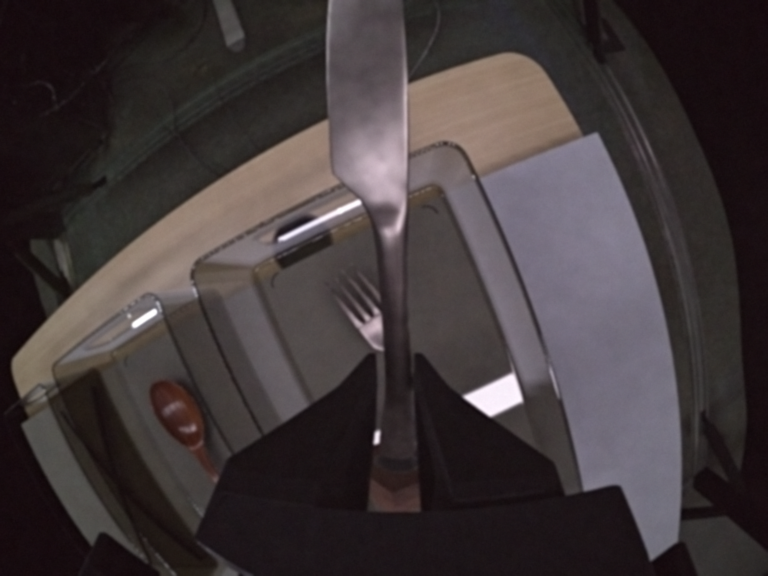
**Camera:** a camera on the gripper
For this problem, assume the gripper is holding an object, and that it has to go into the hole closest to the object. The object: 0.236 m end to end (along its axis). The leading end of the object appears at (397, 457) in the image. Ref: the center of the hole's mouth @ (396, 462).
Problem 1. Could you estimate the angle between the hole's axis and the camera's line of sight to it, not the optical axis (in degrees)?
25°
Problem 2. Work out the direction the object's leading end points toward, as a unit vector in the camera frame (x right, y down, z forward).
[0.05, 0.86, 0.51]
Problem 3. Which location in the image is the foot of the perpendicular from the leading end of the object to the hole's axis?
(395, 452)
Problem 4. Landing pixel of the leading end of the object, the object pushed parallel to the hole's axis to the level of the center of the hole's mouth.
(398, 467)
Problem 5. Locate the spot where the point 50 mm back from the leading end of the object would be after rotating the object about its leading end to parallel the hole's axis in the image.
(392, 401)
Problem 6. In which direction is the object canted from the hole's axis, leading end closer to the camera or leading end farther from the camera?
Closer
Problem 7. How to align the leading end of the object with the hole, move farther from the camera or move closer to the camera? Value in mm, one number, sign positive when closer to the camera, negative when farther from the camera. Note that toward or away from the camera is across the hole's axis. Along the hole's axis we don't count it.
-2.9
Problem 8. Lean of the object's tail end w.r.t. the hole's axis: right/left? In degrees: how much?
Right, 1°
